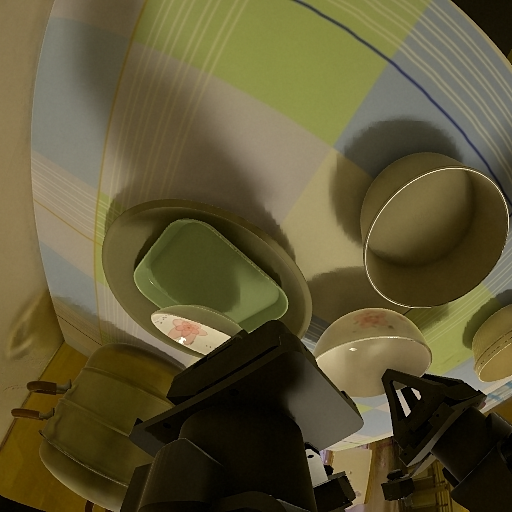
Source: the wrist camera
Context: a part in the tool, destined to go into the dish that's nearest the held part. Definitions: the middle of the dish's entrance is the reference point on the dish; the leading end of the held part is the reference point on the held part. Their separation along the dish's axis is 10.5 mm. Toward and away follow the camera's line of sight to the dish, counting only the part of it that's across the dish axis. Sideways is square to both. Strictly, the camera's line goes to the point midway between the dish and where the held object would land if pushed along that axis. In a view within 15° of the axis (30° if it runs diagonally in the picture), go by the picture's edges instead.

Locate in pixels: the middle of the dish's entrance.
[195, 304]
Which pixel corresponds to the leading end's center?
[212, 319]
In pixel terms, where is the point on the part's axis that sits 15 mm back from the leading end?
[206, 334]
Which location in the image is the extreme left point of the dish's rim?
[105, 260]
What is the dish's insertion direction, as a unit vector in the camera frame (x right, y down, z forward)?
[0.19, -0.60, 0.78]
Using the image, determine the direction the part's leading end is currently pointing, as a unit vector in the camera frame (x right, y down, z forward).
[0.28, -0.77, 0.58]
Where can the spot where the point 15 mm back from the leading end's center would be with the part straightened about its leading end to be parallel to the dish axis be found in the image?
[207, 332]
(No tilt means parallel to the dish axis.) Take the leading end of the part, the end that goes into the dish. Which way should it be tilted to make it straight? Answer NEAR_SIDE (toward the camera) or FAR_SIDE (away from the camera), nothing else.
FAR_SIDE
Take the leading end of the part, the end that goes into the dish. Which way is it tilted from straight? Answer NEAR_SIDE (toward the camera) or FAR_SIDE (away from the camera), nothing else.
NEAR_SIDE
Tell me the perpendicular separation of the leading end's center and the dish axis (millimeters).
19.4 mm
